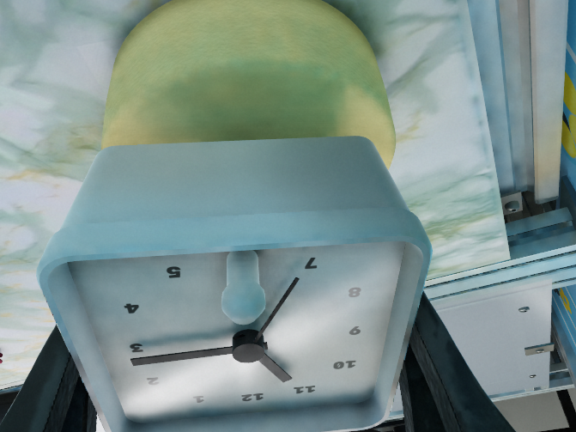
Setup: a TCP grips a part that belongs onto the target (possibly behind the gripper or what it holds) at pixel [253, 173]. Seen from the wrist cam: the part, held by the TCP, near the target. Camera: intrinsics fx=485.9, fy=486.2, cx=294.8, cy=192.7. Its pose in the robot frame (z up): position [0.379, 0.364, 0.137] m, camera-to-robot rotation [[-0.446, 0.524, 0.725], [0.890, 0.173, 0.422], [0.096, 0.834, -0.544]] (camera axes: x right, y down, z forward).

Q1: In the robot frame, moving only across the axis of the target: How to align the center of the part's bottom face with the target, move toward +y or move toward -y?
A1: +y
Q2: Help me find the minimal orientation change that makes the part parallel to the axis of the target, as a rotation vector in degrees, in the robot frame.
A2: [-8, 17, 0]
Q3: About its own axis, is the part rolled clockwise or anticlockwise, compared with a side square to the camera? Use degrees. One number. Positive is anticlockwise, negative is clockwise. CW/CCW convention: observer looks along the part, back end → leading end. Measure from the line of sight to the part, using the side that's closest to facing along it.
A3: 1.2
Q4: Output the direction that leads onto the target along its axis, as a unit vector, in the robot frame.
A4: [0.00, 0.00, -1.00]
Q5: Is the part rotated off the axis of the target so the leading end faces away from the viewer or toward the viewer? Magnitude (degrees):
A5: 19.0° away
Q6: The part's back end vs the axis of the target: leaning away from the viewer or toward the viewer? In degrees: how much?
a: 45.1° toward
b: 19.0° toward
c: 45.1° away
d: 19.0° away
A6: b
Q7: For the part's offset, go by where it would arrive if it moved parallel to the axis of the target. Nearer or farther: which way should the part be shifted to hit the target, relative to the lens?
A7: Farther
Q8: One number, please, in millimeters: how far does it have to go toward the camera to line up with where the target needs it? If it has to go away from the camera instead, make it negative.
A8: -3.4 mm
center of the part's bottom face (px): (244, 242)
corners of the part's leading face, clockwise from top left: (89, 143), (378, 132), (353, 311), (141, 328)
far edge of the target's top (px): (256, 239)
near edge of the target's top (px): (250, 63)
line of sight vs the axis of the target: 54.3°
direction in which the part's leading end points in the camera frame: [-0.11, -0.61, 0.79]
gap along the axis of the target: 29.1 mm
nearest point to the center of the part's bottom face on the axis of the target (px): (258, 246)
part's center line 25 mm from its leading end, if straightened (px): (248, 320)
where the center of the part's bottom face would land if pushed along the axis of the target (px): (241, 168)
